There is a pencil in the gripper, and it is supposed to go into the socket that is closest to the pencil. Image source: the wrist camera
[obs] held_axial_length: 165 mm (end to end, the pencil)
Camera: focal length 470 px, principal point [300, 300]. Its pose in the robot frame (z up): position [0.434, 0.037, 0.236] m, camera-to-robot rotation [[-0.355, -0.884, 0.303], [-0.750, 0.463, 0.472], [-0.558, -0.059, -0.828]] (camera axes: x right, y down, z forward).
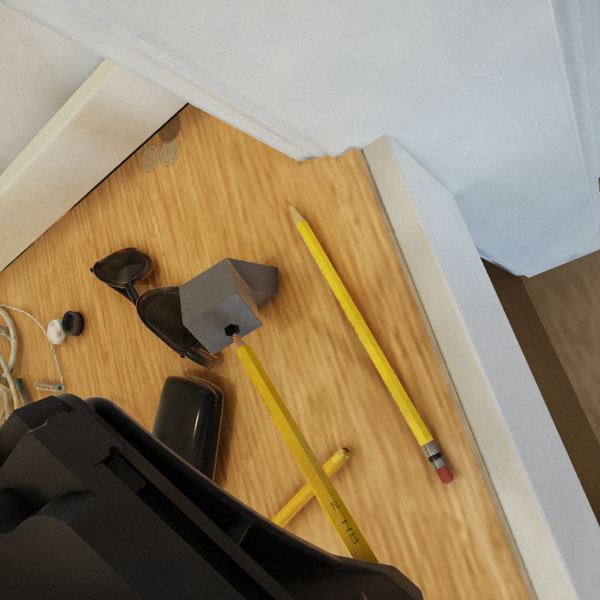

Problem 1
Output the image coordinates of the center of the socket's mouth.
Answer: [232, 330]
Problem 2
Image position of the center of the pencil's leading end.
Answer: [233, 332]
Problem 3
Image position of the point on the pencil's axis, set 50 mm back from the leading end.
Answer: [272, 401]
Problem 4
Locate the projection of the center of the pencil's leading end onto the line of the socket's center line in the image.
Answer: [232, 333]
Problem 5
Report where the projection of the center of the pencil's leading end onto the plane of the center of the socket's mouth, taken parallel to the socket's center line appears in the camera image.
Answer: [232, 330]
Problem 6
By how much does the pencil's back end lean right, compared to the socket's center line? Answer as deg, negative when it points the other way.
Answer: +11
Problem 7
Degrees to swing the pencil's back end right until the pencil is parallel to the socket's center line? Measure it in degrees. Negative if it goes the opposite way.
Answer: -11
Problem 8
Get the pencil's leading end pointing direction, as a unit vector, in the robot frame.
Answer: [0.85, 0.42, -0.31]
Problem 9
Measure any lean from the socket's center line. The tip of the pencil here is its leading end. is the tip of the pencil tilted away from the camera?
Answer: no
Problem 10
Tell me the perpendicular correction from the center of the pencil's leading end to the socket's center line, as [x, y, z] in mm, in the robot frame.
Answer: [0.1, 0.2, 0.2]
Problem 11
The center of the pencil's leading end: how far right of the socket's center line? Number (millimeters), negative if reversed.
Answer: +0.3
